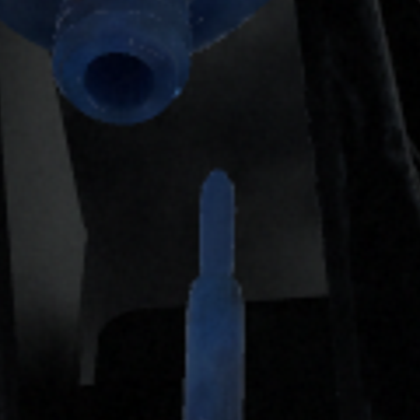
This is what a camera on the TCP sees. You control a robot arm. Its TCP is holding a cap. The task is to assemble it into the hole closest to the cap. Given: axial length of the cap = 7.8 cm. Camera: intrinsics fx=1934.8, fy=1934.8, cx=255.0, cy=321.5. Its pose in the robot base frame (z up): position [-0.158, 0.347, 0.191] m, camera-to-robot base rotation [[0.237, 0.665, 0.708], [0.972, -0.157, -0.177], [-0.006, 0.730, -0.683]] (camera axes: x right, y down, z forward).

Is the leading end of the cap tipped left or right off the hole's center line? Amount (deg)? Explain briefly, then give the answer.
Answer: Leading end at [218, 175]
20 mm back along its center line: [214, 347]
If it were straight, that would be at [213, 336]
The difference has a component of 1.8 px right
At about 11.87 px/mm, that's 1.8 / 11.87 = 0.2 mm
Its back end leans asin(0.2 / 20) = 1° that way, so its leading end points left
So: 1° left

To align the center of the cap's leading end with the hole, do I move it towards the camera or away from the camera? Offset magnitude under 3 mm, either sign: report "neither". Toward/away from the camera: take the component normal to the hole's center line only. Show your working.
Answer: Leading end at [218, 175], hole at [119, 81]
Gap along the axis ≈ 5.8 mm
Pushed straight in, it lands at [219, 132]
Its miss has a component of 45.4 px away from the camera
Scale that way ≈ 8.3 px/mm
Offset = 45.4 / 8.3 = 5.5 mm
So: Towards

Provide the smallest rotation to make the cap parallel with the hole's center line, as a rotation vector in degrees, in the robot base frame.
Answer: [-1, -4, 0]

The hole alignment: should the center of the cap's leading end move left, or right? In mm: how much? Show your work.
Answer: Leading end at [218, 175], hole at [119, 81]
Gap along the axis ≈ 5.8 mm
Pushed straight in, it lands at [219, 132]
Its miss has a component of 103.1 px right
Scale that way ≈ 10.89 px/mm
Offset = 103.1 / 10.89 = 9.5 mm
So: 9.5 mm left

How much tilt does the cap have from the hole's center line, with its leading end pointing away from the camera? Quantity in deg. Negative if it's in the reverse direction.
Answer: -4

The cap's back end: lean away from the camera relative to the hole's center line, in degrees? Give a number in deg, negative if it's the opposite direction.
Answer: 4

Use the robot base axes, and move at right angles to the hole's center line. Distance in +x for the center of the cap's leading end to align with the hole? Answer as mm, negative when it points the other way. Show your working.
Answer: Move right ≈ -9.5 mm, along [0.31, 0.95, 0.00]
Move away from the camera ≈ -5.5 mm, along [0.95, -0.31, 0.00]
x: -9.5 × 0.31 + -5.5 × 0.95 = -8.2 mm
So: -8.2

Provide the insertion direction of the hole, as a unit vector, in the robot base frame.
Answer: [0.00, 0.00, -1.00]

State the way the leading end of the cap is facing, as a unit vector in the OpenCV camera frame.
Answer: [0.00, -0.77, 0.63]

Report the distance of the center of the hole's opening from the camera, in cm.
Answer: 17.7 cm
